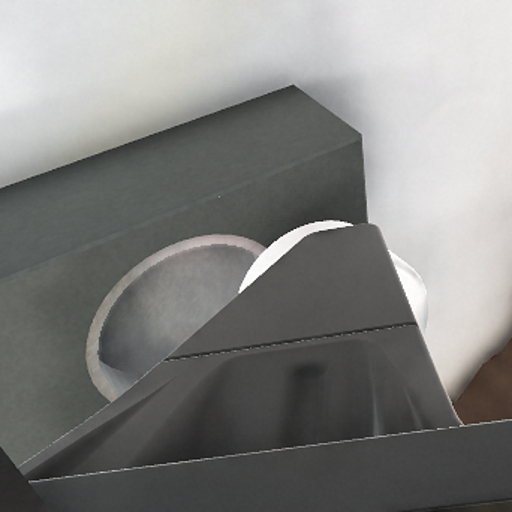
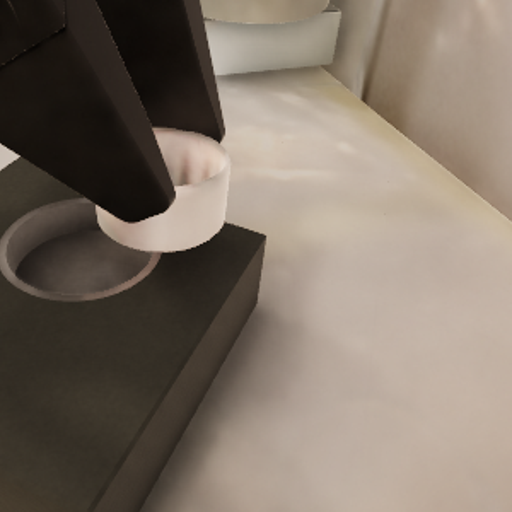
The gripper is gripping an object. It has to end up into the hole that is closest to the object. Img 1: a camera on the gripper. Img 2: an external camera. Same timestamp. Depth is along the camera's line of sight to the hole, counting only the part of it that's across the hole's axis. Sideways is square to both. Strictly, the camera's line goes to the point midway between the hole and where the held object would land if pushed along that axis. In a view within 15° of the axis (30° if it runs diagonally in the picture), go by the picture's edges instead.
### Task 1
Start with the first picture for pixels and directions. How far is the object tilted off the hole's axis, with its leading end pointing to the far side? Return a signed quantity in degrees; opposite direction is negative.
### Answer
5.2

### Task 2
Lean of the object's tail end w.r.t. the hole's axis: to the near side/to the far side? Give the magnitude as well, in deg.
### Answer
near side, 5.2 degrees

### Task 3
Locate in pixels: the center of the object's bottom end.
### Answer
(309, 291)

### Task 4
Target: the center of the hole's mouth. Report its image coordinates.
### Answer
(194, 327)

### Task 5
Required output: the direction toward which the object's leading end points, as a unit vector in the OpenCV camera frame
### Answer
[-0.51, -0.45, 0.73]

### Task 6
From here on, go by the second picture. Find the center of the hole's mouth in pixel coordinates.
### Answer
(82, 244)

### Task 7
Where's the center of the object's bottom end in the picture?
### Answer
(162, 218)

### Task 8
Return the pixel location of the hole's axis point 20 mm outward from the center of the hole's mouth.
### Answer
(71, 169)

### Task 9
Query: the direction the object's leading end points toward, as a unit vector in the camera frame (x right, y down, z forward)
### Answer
[-0.06, 0.80, 0.60]

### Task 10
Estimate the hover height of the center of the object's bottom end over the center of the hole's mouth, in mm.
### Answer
10.0 mm

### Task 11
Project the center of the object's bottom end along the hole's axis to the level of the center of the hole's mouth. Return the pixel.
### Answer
(162, 253)

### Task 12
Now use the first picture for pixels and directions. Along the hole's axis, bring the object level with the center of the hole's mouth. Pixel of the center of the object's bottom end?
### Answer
(280, 260)
